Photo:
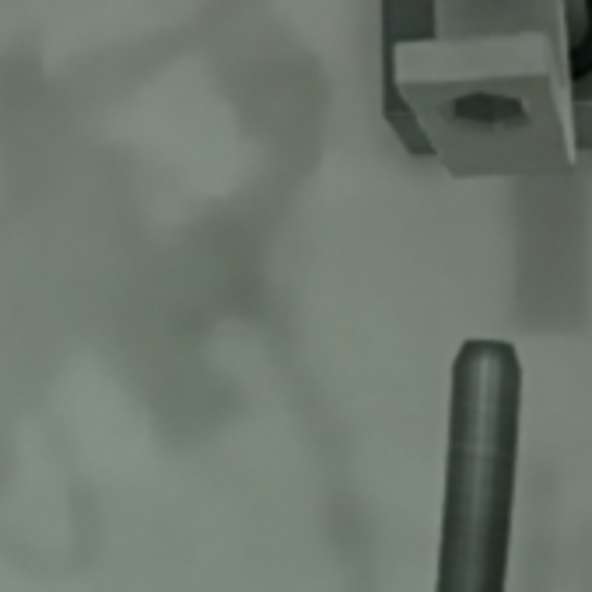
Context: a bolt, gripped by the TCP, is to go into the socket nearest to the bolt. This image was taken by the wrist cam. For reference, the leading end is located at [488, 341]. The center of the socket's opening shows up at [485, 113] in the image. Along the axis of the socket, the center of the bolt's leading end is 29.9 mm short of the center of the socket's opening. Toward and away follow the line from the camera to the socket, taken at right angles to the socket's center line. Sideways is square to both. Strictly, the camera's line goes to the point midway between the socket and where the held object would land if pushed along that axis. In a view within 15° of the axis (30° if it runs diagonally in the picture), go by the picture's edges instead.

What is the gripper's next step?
Tilt the bolt's back end 8 degrees nearer to the camera, pivoting on its leading end. Shift the bolt 5.5 mm further from the camera. Then slide it straight in.
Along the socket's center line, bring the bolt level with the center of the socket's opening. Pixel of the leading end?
[485, 94]
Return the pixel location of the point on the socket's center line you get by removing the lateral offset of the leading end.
[487, 350]
